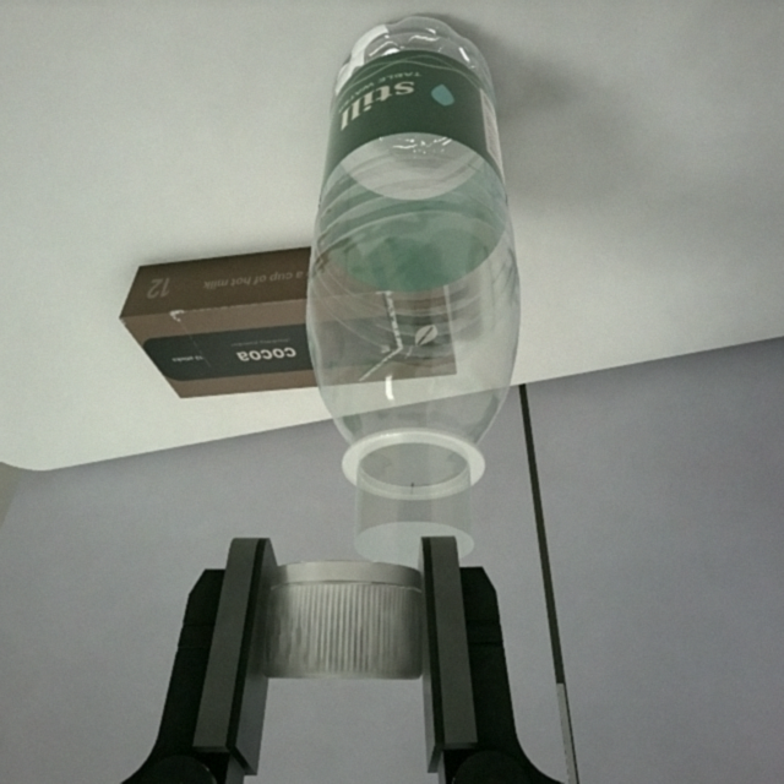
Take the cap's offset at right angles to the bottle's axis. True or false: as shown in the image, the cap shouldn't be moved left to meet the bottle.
True
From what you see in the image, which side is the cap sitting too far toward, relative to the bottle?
The left
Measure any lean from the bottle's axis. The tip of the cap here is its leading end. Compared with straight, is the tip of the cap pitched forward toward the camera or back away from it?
The tip is pitched forward toward the camera.
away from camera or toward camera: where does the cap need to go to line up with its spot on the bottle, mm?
away from camera, 1.1 mm
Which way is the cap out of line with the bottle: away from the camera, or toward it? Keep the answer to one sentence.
It is out of line toward the camera.
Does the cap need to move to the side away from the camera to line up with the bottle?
Yes
